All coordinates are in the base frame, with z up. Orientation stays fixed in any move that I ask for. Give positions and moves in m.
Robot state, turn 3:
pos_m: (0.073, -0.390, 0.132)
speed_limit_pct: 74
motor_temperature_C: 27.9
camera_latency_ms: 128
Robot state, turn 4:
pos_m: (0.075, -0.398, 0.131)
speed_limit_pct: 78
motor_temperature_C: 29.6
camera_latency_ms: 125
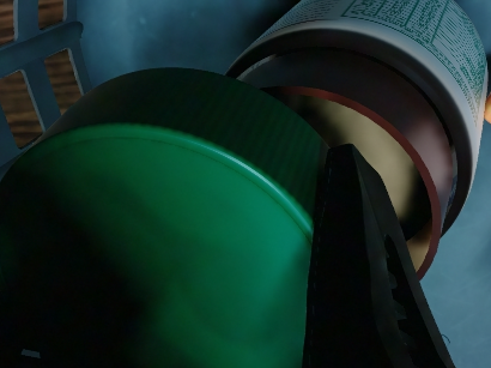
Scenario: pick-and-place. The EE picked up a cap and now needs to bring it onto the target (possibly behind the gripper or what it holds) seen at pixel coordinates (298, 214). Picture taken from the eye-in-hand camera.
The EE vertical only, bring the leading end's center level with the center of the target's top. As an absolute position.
(0.075, -0.398, 0.115)
